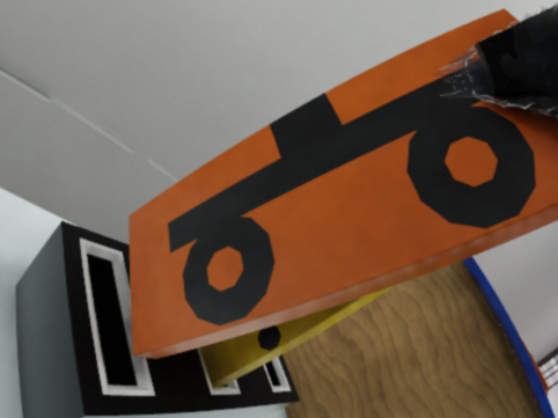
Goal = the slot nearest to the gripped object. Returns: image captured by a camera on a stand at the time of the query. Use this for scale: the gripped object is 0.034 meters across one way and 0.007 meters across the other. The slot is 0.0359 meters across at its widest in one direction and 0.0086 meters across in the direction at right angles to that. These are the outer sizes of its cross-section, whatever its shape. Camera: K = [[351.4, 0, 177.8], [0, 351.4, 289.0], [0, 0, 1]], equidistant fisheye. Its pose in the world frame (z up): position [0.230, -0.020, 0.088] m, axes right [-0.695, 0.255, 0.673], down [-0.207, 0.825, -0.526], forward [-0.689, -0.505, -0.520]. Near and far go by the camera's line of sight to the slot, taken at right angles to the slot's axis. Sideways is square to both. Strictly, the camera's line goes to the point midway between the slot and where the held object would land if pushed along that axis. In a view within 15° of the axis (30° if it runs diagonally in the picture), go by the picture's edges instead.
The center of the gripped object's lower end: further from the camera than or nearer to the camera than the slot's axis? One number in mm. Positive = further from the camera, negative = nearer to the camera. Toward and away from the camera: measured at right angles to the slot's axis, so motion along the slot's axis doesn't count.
3
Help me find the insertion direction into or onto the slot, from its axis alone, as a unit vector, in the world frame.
[0.00, 0.00, -1.00]
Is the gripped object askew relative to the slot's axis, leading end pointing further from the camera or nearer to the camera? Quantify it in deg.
9.0 deg further
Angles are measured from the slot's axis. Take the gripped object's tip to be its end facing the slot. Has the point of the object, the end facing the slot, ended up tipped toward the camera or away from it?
Away from it
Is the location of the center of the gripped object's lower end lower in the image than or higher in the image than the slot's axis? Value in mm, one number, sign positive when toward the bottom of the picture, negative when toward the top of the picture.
-1
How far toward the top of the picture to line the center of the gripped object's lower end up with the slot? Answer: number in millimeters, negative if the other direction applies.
-1
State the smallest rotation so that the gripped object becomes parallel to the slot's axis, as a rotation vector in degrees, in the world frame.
[14, 0, 0]
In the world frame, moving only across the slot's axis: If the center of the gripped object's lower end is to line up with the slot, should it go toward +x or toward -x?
+x
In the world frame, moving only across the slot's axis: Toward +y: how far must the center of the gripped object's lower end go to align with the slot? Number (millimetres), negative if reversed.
2
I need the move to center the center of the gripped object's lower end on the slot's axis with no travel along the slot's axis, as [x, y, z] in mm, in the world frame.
[1.4, 2.2, 0.0]
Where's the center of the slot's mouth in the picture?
(113, 311)
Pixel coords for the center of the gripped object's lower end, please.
(141, 283)
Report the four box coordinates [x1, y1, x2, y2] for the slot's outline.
[86, 244, 147, 387]
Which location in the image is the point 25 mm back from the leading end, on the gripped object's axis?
(230, 239)
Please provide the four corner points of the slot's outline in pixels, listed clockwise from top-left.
(86, 244), (118, 255), (147, 387), (108, 386)
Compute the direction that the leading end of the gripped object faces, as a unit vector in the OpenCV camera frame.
[-0.72, 0.31, 0.62]
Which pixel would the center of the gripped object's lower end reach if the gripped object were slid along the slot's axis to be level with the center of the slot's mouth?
(116, 304)
